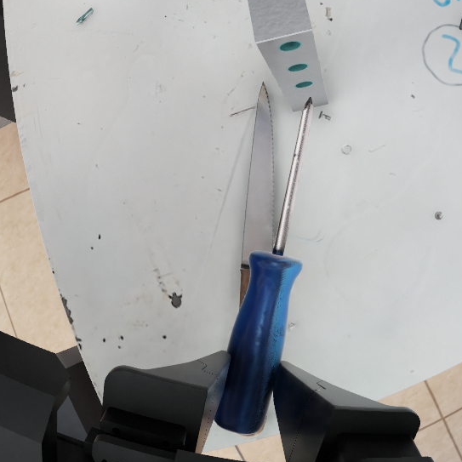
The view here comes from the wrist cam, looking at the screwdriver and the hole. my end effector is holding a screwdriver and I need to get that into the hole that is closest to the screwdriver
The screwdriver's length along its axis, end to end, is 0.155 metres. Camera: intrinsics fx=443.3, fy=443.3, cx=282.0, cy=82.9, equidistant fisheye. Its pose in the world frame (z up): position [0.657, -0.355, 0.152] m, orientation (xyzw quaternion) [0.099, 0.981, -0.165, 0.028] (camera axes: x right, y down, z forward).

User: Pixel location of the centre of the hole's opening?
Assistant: x=297, y=67

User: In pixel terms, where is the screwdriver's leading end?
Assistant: x=310, y=97

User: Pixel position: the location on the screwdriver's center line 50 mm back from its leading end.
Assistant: x=287, y=208

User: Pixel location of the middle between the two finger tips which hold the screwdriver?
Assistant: x=256, y=363

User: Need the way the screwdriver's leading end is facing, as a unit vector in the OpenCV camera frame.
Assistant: [0.21, -0.94, 0.27]

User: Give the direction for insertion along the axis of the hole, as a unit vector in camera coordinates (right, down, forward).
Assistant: [-0.18, -0.93, 0.33]

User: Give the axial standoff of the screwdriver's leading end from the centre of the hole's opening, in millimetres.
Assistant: 14.8 mm

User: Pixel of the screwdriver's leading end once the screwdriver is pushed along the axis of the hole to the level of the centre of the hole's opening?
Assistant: x=303, y=66

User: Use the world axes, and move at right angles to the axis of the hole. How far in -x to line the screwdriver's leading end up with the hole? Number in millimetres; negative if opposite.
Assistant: -2.8

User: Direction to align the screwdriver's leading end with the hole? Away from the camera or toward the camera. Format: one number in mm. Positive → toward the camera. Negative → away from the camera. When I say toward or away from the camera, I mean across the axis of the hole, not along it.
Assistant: 0.4

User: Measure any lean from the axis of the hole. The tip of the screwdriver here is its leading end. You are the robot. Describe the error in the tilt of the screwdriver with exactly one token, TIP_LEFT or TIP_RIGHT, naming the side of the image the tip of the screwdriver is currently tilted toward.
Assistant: TIP_RIGHT

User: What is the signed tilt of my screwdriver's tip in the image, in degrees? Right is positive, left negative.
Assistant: 23°

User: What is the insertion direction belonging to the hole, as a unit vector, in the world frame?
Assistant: [0.00, -1.00, 0.00]

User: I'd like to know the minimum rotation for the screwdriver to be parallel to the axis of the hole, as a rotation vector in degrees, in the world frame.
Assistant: [1, 0, 23]

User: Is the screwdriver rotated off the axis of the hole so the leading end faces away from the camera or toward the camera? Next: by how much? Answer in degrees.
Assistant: Toward, 1°

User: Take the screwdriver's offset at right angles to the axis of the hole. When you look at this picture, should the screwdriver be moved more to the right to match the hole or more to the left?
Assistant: left

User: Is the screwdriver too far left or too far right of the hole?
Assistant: right
